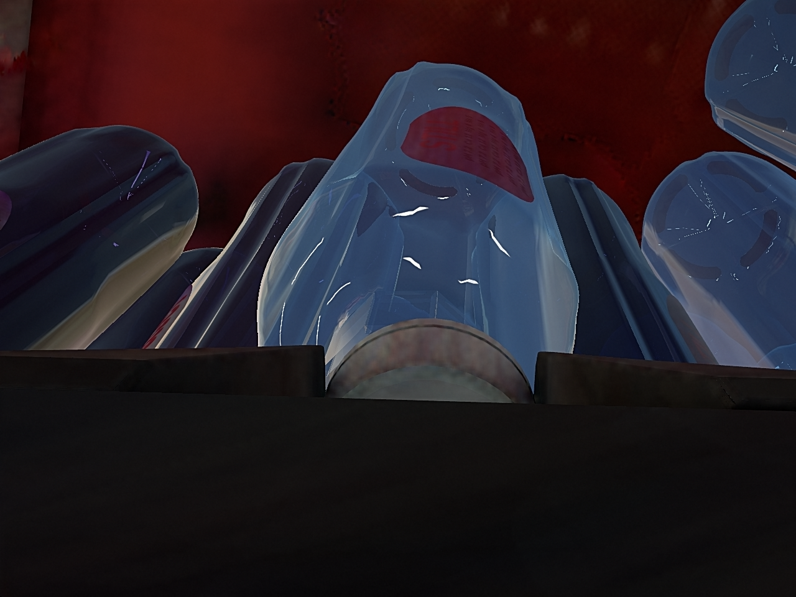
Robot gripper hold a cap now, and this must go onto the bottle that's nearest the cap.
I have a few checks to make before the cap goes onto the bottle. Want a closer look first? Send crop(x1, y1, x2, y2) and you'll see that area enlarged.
crop(280, 200, 650, 570)
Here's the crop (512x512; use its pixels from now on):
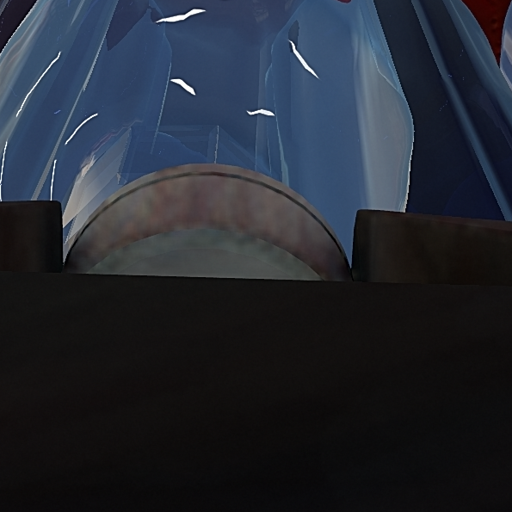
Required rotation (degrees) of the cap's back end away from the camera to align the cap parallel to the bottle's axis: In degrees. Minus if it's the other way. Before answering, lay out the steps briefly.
If it were straight, the cap would be seen about 27° from end-on
It's seen about 23° from end-on
Its back end leans 27 - 23 = 4° toward the camera, so its leading end points away from the camera
Answer: +4
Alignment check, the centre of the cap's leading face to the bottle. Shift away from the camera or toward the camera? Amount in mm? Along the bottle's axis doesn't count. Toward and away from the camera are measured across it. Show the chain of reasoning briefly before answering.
Leading end at [206, 303], bottle at [170, 278]
Gap along the axis ≈ 2.4 mm
Pushed straight on, it lands at [207, 293]
Its miss has a component of 10.1 px away from the camera
Scale that way ≈ 8.13 px/mm
Offset = 10.1 / 8.13 = 1.2 mm
Answer: toward, 1.2 mm
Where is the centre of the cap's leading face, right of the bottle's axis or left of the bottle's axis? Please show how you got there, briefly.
Leading end at [206, 303], bottle at [170, 278]
Gap along the axis ≈ 2.4 mm
Pushed straight on, it lands at [207, 293]
Its miss has a component of 38.9 px right
Scale that way ≈ 9.04 px/mm
Offset = 38.9 / 9.04 = 4.3 mm
Answer: right
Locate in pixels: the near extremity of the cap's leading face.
[224, 162]
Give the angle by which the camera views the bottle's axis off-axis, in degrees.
26 deg
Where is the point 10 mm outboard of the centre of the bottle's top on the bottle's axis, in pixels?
[163, 321]
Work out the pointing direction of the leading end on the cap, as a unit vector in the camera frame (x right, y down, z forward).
[0.05, -0.26, 0.96]
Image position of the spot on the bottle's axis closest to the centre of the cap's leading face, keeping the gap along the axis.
[168, 288]
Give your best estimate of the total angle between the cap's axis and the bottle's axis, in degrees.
5 deg
